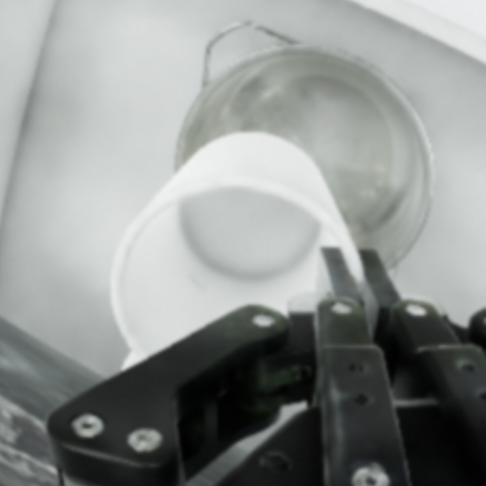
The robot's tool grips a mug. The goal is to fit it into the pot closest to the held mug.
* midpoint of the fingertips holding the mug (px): (345, 275)
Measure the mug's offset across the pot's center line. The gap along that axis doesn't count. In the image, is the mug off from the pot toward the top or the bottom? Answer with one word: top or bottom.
bottom
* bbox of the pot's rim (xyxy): [182, 54, 425, 292]
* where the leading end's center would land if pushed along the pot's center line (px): (264, 190)
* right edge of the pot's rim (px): (425, 190)
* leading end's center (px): (250, 208)
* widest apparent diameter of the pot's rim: 246 px
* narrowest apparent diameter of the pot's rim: 235 px
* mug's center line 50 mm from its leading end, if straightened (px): (216, 252)
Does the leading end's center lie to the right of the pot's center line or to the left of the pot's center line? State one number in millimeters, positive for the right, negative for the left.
-16.3
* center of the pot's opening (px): (300, 179)
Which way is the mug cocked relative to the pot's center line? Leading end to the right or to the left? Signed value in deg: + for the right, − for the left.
-10.4
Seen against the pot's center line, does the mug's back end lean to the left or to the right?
right
